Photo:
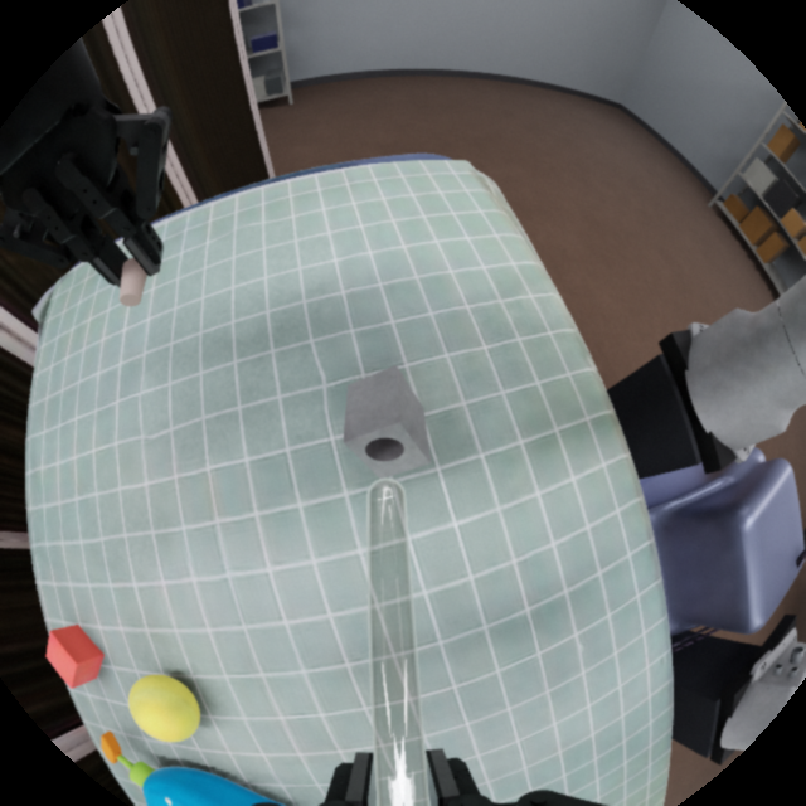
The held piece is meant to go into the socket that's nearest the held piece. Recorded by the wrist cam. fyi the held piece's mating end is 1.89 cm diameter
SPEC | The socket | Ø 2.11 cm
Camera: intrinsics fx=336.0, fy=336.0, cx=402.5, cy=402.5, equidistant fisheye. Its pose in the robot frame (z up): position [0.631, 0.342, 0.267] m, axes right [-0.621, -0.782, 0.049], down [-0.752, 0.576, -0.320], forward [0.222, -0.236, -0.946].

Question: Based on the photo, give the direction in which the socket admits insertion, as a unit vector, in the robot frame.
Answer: [0.73, -0.53, -0.44]

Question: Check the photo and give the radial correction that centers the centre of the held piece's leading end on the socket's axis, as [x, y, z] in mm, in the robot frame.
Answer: [-0.8, 0.5, -1.9]

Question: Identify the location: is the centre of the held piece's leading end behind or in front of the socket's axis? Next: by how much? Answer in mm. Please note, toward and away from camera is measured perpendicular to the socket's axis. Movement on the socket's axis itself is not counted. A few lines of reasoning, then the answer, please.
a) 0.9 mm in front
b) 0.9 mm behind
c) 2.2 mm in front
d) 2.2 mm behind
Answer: Leading end at [385, 480], socket at [384, 450]
Gap along the axis ≈ 21.1 mm
Pushed straight in, it lands at [384, 447]
Its miss has a component of 2.4 px toward the viewer
Scale that way ≈ 1.11 px/mm
Offset = 2.4 / 1.11 = 2.2 mm
Answer: c

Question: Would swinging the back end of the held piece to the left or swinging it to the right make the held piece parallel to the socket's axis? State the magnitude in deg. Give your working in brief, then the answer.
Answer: Leading end at [385, 480]
50 mm back along its center line: [389, 577]
If it were straight, that would be at [389, 577]
The difference has a component of 0.3 px to the left
At about 2.34 px/mm, that's 0.3 / 2.34 = 0.1 mm
Its back end leans asin(0.1 / 50) = 0° that way
Answer: 0°

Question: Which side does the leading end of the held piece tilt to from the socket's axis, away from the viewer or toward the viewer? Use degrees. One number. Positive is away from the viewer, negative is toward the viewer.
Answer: 0

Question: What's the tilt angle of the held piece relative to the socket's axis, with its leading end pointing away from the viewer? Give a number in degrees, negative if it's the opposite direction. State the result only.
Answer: 0

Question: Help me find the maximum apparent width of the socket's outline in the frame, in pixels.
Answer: 39 px

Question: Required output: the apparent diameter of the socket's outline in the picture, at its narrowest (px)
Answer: 23 px

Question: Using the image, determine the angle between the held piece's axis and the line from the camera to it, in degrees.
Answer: 58°

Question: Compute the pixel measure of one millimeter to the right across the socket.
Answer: 1.8
